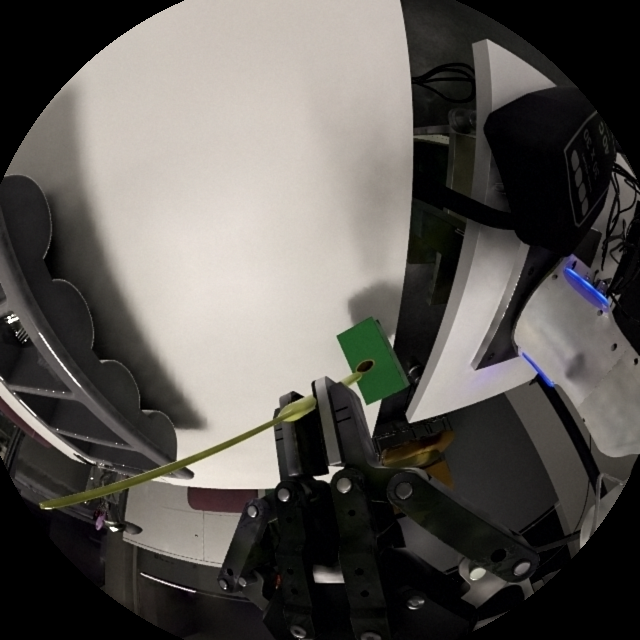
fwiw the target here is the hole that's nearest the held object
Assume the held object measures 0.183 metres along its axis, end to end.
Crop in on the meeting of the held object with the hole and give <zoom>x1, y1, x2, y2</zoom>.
<zoom>310, 320, 410, 420</zoom>
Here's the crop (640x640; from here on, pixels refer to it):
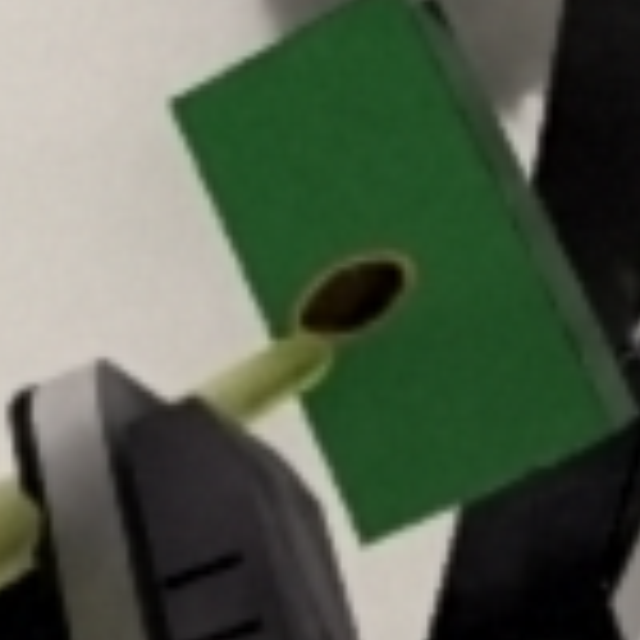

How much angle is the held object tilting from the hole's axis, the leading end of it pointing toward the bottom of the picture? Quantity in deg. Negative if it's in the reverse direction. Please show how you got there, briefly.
Leading end at (293, 364)
50 mm back along its center line: (163, 439)
If it were straight, that would be at (134, 368)
The difference has a component of 71.4 px toward the bottom of the picture
At about 11.12 px/mm, that's 71.4 / 11.12 = 6.4 mm
Its back end leans asin(6.4 / 50) = 7° that way, so its leading end points toward the top of the picture
Final answer: -7

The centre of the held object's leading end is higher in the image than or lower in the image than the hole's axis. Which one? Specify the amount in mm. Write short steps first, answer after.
Leading end at (293, 364), hole at (352, 297)
Gap along the axis ≈ 29.5 mm
Pushed straight in, it lands at (353, 362)
Its miss has a component of 64.2 px toward the bottom of the picture
Scale that way ≈ 7.21 px/mm
Offset = 64.2 / 7.21 = 8.9 mm
Final answer: Lower, 8.9 mm

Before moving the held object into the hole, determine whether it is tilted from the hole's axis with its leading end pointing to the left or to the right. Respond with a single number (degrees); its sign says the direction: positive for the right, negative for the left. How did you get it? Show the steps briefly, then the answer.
Leading end at (293, 364)
50 mm back along its center line: (163, 439)
If it were straight, that would be at (134, 368)
The difference has a component of 26.8 px to the right
At about 10.45 px/mm, that's 26.8 / 10.45 = 2.6 mm
Its back end leans asin(2.6 / 50) = 3° that way, so its leading end points to the left
Final answer: -3
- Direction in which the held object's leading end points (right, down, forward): [0.37, 0.09, 0.92]
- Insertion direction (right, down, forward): [0.42, 0.21, 0.88]
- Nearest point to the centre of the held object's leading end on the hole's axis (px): (291, 290)
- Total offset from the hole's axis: 8.9 mm
